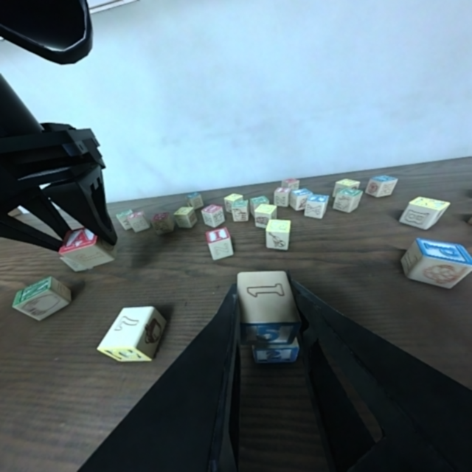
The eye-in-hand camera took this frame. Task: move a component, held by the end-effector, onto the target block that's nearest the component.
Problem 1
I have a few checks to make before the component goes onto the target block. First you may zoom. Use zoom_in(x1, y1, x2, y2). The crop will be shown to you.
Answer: zoom_in(210, 290, 330, 410)
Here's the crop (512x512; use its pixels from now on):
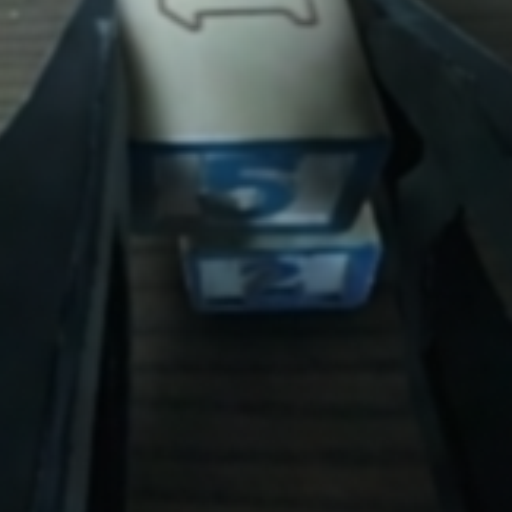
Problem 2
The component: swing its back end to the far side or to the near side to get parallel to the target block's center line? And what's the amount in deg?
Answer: 1° to the far side
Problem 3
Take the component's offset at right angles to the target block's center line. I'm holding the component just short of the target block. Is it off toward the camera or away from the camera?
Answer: It's off toward the camera.
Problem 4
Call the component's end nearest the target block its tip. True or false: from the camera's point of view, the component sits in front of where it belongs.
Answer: True
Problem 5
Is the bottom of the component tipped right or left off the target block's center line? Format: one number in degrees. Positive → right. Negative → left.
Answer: -4
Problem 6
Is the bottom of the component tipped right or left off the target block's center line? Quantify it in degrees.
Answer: 4° left
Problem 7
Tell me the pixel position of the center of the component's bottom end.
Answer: [224, 122]
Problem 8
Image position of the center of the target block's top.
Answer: [262, 140]
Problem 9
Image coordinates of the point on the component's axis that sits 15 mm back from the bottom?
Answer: [229, 73]
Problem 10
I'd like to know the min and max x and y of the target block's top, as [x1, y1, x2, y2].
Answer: [170, 49, 380, 254]
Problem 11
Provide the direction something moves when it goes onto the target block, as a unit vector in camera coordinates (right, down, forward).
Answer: [0.13, 0.80, 0.58]
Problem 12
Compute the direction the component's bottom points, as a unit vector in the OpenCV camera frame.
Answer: [0.06, 0.80, 0.60]
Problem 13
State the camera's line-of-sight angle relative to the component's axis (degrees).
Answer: 24
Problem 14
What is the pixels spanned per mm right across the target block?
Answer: 6.2
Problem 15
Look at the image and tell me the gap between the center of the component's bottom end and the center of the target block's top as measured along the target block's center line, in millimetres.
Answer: 11
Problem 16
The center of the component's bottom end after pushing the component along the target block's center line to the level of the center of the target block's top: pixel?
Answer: [226, 154]
